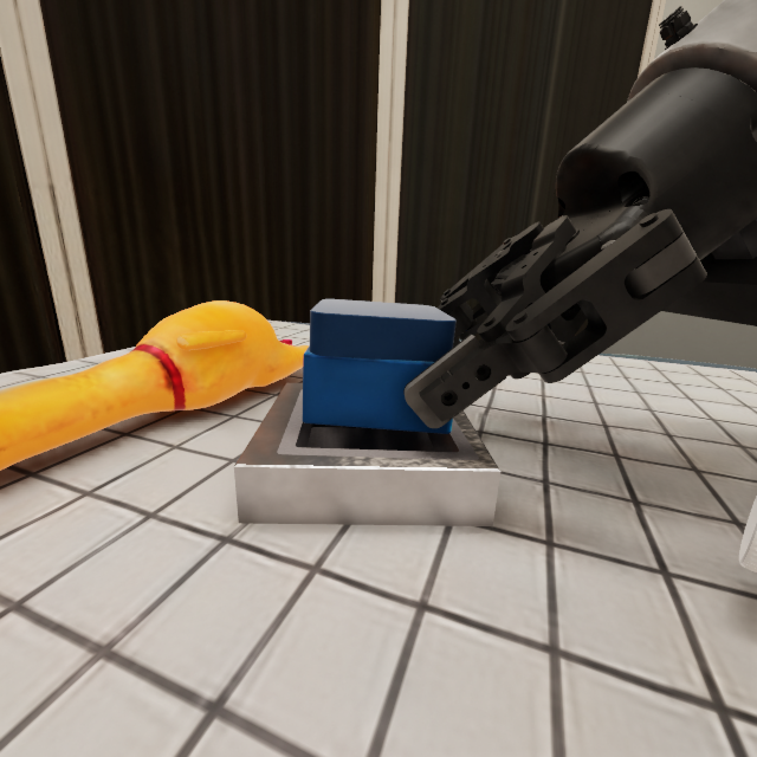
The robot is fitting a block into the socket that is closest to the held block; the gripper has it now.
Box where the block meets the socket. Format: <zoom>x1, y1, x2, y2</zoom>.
<zoom>250, 250, 570, 570</zoom>
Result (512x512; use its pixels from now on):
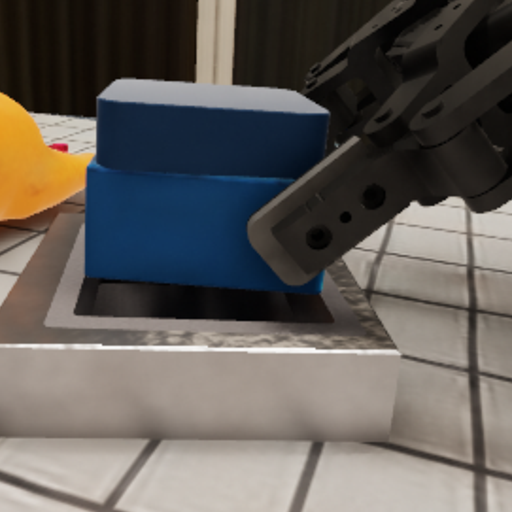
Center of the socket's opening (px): x=198, y=268
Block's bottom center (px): x=200, y=247
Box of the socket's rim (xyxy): [64, 228, 334, 323]
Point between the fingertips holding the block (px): x=252, y=216
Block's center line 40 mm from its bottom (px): x=209, y=124
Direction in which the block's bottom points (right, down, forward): [-0.07, 0.96, 0.28]
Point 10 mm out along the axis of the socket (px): x=199, y=239
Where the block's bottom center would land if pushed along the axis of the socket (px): x=200, y=260
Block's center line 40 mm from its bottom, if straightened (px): x=205, y=124
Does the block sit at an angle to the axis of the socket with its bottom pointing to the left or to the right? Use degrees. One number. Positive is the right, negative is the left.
-2
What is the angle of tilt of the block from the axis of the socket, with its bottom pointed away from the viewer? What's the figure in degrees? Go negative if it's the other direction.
-1
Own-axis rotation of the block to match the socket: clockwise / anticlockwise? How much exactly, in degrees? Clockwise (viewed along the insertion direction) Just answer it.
Anticlockwise, 2°
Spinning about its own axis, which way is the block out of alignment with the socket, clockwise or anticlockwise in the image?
It's out clockwise.
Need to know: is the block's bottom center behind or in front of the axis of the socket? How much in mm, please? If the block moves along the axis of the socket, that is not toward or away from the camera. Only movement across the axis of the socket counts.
Behind, 6.7 mm
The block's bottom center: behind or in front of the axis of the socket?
Behind
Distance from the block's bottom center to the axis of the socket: 6.8 mm
